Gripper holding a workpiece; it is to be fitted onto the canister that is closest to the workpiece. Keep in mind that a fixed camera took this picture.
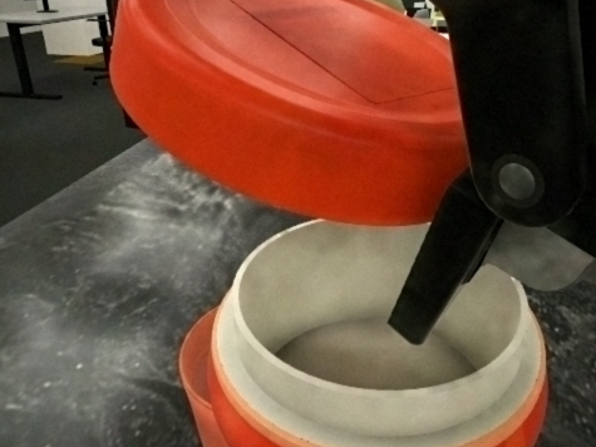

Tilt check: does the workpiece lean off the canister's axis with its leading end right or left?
Left

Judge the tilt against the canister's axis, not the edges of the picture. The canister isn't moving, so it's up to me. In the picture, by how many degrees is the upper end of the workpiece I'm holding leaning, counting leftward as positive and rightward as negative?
-18°

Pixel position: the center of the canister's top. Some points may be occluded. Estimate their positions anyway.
(377, 280)

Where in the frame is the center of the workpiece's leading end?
(315, 97)

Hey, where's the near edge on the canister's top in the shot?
(387, 399)

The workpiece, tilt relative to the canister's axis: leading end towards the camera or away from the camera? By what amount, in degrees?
11° away

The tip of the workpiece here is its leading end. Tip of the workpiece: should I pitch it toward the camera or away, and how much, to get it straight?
Toward, 11°

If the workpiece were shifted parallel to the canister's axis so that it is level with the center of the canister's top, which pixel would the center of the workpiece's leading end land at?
(317, 268)

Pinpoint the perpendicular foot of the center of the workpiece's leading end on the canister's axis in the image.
(386, 104)

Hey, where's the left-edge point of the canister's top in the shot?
(233, 277)

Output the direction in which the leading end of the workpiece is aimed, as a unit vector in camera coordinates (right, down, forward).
[-0.32, 0.79, 0.52]

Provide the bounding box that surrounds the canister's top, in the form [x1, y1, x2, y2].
[232, 213, 529, 397]

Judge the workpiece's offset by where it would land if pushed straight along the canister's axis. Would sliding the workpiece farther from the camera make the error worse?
Yes
